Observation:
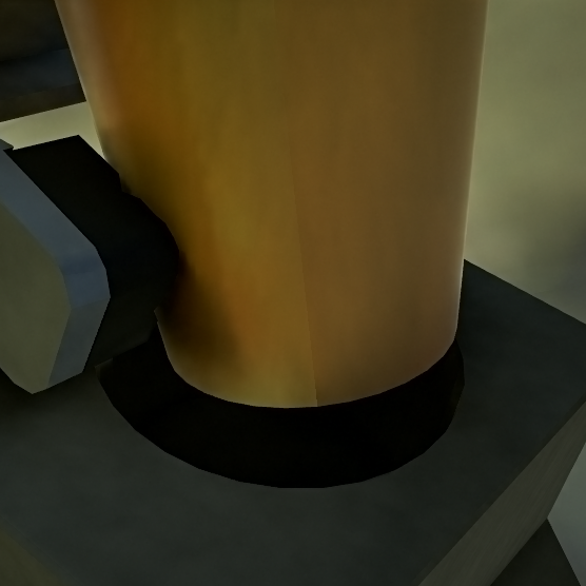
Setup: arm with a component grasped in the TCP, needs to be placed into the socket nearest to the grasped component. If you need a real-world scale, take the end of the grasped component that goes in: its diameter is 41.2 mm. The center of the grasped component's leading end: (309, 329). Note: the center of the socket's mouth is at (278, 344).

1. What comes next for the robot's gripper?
Swing the component's tail end 15 deg to the right and 11 deg toward the viewer, pivoting on its leading end. Shift the component 3.3 mm to the left and 2.6 mm away from the viewer. Then guide it straight in.
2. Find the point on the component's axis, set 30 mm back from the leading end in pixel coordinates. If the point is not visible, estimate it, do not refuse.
(283, 77)
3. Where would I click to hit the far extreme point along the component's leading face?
(325, 266)
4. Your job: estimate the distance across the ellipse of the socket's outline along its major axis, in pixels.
376 px
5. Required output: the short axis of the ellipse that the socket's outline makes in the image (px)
250 px
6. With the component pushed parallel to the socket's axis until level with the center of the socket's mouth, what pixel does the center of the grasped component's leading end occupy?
(302, 362)
